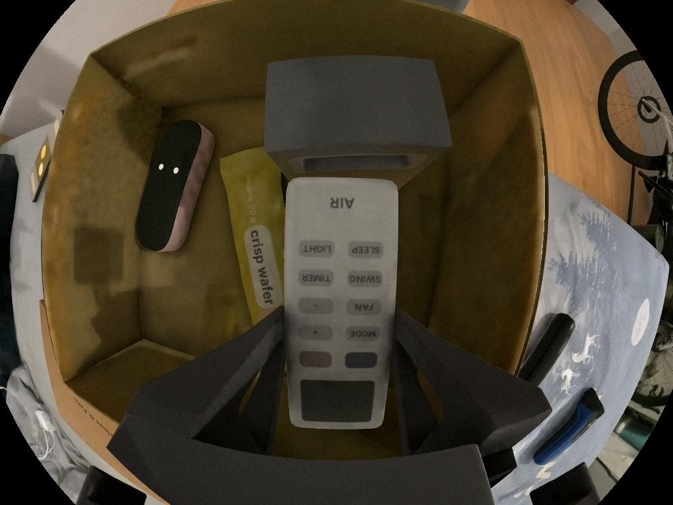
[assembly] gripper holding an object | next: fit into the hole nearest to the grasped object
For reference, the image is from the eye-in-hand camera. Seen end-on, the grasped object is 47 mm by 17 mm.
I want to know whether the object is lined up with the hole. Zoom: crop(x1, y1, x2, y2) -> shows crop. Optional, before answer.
crop(140, 90, 510, 460)
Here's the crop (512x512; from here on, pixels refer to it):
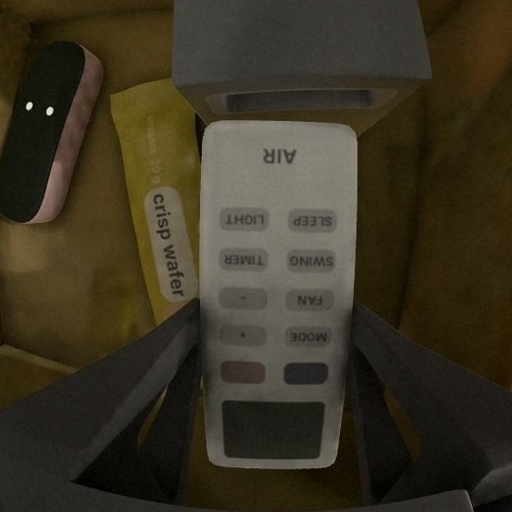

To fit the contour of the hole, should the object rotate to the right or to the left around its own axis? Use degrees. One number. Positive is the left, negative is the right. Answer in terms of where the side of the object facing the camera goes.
0.4

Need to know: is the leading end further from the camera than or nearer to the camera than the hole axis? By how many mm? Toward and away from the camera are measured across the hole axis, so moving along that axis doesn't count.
Further, 1.2 mm

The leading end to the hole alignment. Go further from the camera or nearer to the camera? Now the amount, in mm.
Nearer, 1.2 mm

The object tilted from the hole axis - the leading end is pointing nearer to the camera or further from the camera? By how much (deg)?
Further, 1.4°

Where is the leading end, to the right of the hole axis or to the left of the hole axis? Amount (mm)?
Left, 7.3 mm

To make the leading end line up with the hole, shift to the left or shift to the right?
Right

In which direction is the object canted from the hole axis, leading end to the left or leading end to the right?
Right

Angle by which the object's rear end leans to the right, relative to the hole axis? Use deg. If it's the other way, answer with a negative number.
-4.4

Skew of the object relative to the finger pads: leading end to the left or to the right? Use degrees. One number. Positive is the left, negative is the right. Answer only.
-0.1

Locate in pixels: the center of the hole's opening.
[301, 100]

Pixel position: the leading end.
[280, 125]

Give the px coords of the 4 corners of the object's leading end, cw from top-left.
[207, 118], [353, 122], [342, 133], [216, 130]

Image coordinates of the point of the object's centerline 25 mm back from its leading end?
[278, 204]

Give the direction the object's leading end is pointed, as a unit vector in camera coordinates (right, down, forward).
[0.02, -1.00, -0.04]

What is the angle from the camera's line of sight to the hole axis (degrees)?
73.0°

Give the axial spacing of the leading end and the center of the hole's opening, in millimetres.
7.6 mm

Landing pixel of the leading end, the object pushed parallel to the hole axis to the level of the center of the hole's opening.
[278, 102]
